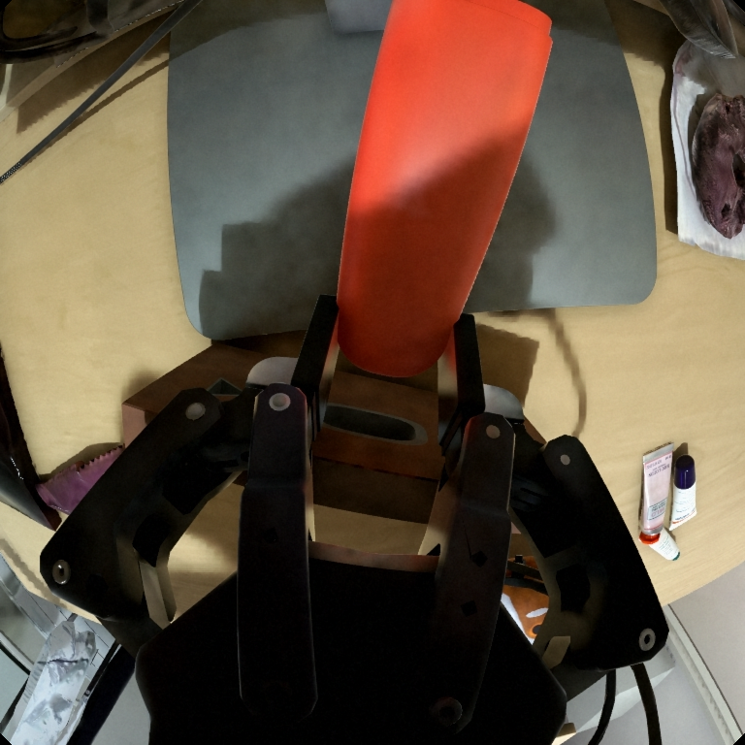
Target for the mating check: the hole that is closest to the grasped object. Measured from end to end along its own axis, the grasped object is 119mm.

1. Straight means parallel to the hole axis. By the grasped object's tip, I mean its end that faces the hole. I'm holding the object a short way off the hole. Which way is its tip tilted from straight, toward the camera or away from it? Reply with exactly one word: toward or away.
away
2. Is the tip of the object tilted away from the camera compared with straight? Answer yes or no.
yes
